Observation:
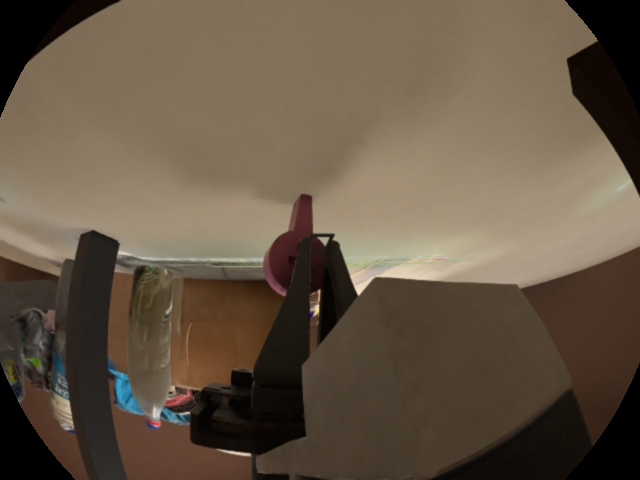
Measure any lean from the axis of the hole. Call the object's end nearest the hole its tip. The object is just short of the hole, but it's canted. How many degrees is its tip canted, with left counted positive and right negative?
-11°
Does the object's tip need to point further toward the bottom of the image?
No
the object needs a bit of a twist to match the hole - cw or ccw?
cw
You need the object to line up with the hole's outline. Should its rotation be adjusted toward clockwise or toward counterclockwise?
It should be adjusted toward clockwise.
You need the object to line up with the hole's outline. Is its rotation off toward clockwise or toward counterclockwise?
It's off toward counterclockwise.
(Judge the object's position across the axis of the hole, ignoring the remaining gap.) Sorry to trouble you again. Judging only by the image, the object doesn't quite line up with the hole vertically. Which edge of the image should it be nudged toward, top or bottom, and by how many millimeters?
Bottom, 3 mm
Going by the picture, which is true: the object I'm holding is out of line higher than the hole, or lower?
higher
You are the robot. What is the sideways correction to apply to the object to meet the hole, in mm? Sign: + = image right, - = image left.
-4 mm
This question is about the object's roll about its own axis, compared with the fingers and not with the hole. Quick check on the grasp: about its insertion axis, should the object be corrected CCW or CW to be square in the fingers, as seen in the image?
CW
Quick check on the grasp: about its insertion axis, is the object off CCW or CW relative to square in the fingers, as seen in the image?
CCW
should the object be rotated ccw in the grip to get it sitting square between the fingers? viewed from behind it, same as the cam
no
